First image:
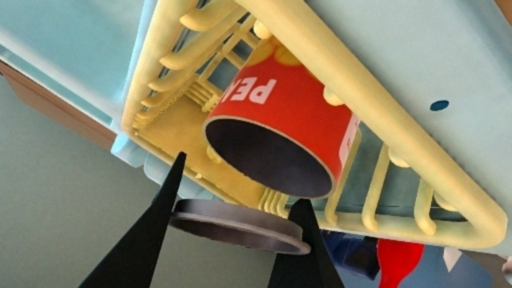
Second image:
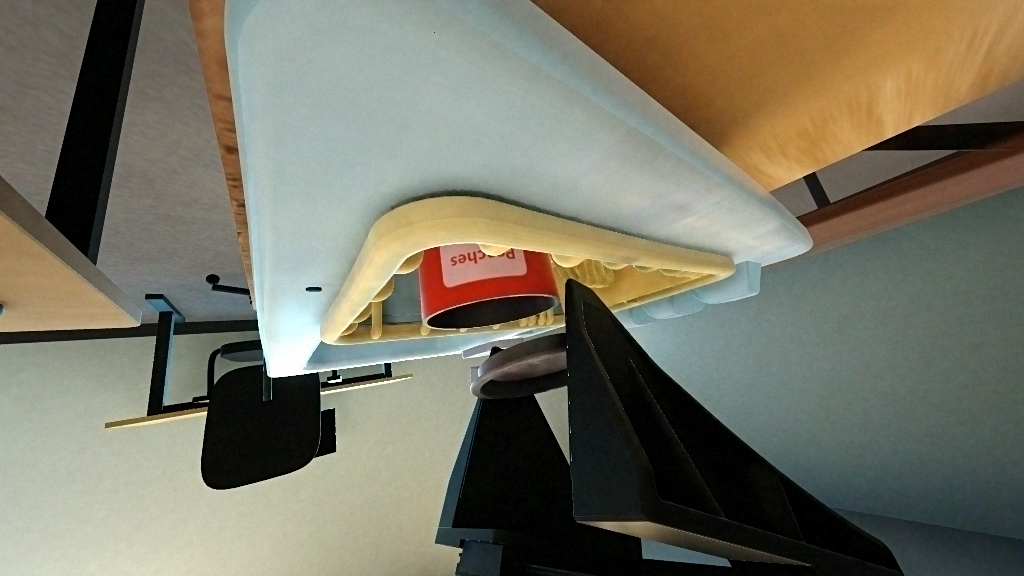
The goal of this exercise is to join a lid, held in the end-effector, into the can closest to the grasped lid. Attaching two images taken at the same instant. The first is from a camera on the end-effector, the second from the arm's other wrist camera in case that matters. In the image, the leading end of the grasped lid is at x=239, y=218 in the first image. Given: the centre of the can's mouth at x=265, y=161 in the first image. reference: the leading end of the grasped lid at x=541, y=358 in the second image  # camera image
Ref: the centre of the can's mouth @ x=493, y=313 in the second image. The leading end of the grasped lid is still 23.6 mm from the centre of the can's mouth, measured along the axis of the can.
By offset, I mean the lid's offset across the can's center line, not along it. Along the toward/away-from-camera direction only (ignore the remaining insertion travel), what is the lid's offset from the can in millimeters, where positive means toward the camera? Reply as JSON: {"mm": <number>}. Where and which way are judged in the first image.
{"mm": -18.2}
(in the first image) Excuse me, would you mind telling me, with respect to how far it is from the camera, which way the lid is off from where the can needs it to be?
Too far from the camera
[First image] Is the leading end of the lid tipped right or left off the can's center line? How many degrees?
Left, 15 deg
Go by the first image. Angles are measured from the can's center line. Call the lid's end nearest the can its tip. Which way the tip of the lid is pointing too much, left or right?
It points too much to the left.
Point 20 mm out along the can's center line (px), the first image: x=244, y=202
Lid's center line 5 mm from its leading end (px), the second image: x=544, y=369
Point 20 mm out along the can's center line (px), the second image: x=500, y=357
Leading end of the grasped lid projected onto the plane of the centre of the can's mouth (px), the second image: x=531, y=308
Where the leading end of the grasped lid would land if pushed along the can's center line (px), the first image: x=261, y=175
